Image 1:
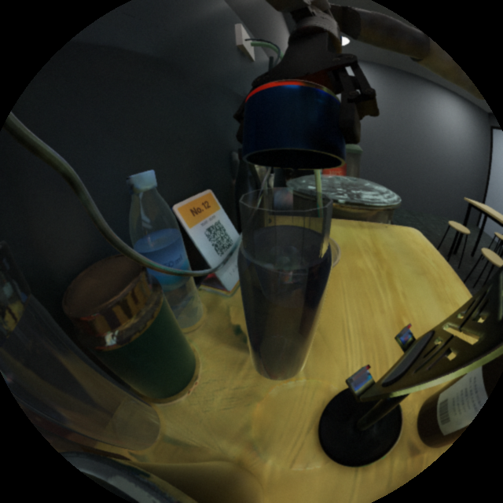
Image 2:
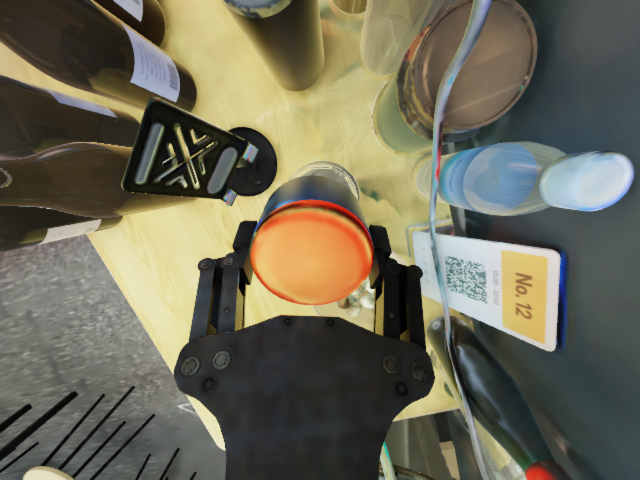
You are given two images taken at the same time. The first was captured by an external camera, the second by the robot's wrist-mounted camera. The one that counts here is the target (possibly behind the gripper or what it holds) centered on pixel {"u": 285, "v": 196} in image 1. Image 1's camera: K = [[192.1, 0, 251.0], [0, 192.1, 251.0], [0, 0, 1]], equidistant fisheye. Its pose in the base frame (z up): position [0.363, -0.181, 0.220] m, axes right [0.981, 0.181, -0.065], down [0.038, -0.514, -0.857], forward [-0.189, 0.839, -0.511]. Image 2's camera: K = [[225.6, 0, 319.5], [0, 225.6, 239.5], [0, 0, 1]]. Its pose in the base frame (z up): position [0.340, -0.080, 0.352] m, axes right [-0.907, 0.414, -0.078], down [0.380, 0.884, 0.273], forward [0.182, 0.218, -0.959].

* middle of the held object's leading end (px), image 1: [293, 161]
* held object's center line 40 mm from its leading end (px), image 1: [293, 104]
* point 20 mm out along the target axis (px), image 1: [285, 163]
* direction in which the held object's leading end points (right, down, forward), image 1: [-0.02, 0.96, 0.27]
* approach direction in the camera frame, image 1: [0.07, 0.86, 0.51]
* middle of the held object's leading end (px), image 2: [313, 224]
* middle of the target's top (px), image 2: [318, 205]
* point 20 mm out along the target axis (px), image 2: [315, 210]
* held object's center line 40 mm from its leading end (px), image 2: [311, 261]
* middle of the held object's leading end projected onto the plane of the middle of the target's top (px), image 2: [316, 218]
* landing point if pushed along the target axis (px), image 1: [294, 193]
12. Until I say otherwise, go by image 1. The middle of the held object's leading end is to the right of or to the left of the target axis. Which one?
right
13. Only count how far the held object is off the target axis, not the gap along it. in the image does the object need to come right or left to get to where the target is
left
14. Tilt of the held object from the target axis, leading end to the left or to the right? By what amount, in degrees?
left, 2°
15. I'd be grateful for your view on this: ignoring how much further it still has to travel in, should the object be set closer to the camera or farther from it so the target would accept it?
closer
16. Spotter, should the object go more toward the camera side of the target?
Yes
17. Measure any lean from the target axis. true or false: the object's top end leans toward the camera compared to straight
false
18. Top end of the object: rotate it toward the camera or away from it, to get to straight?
Toward
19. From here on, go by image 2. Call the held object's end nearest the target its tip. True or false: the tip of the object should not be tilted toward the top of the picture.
True
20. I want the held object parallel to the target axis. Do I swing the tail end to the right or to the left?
left
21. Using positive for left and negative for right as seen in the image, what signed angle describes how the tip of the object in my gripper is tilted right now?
5°
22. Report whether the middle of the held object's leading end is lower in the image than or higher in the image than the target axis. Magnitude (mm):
lower, 9.1 mm
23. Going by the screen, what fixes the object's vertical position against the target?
Bring it higher
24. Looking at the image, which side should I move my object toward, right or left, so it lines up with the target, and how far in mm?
Right, 1.4 mm
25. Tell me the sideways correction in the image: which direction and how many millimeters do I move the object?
Right, 1.4 mm
